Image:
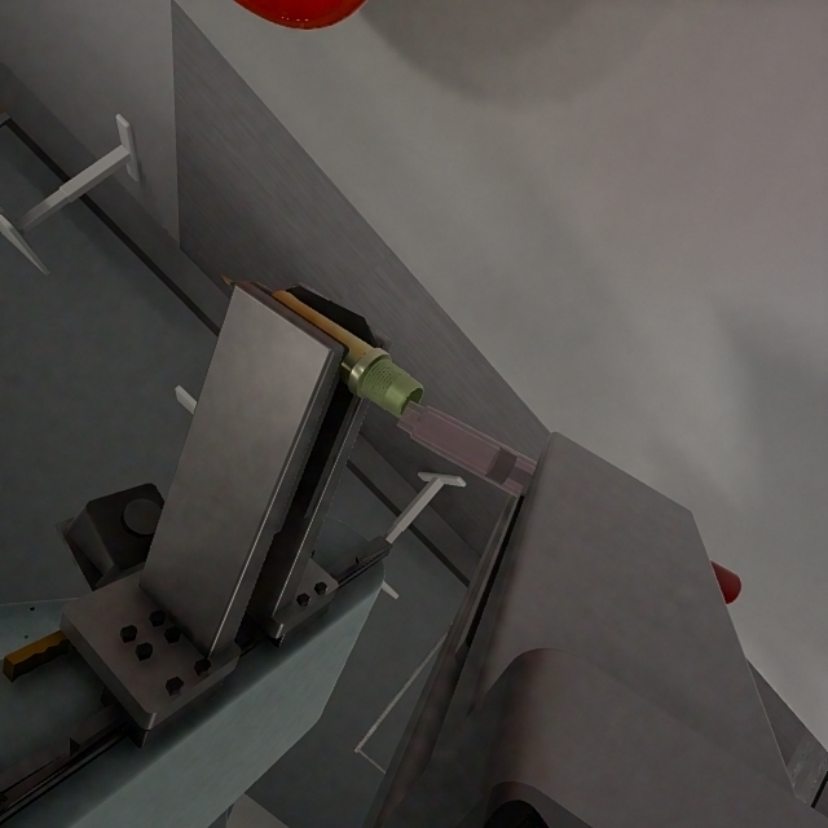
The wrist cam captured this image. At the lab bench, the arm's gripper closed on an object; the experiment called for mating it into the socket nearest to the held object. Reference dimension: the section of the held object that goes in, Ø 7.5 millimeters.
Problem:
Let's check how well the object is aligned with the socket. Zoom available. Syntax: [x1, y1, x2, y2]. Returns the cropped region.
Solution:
[340, 340, 570, 570]
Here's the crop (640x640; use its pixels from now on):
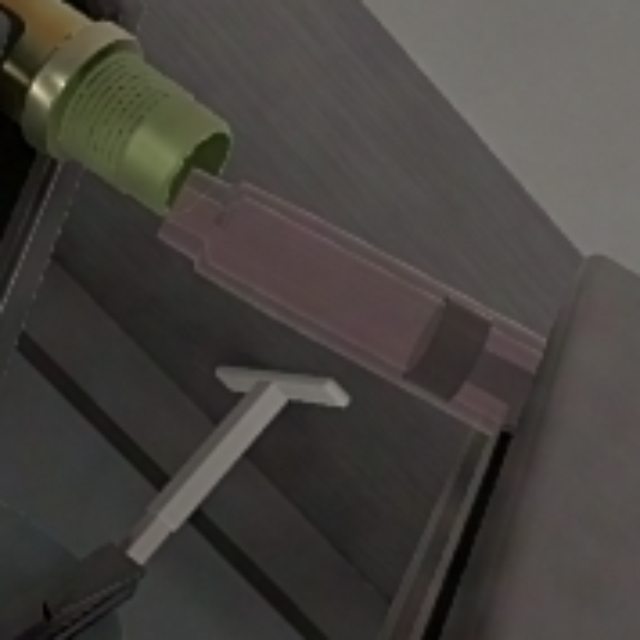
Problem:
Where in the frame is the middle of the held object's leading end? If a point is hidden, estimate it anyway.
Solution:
(175, 202)
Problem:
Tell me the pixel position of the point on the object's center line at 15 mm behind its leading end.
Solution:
(365, 305)
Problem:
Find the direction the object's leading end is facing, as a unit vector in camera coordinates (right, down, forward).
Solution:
[-0.88, -0.48, 0.02]
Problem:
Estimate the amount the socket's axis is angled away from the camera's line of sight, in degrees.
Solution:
68
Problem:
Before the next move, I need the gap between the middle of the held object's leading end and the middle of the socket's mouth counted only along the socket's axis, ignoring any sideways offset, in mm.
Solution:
2.5
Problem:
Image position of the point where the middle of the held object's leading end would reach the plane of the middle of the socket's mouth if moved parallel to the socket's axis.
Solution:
(148, 183)
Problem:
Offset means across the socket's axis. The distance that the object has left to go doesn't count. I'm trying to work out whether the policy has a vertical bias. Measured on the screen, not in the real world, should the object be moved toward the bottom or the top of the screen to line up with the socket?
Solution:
Top
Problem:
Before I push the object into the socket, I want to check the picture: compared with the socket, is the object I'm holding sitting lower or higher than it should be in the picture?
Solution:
lower
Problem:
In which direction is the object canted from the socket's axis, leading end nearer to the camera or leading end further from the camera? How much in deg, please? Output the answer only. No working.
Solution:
20 degrees nearer
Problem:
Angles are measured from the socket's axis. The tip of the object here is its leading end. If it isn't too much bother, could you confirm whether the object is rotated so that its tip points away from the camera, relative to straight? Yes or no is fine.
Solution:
No
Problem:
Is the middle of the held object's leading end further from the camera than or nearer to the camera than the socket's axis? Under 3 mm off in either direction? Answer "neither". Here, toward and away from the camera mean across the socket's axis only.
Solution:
Nearer
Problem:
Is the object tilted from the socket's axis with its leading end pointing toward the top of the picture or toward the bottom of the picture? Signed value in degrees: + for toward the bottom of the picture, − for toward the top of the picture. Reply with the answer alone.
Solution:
7
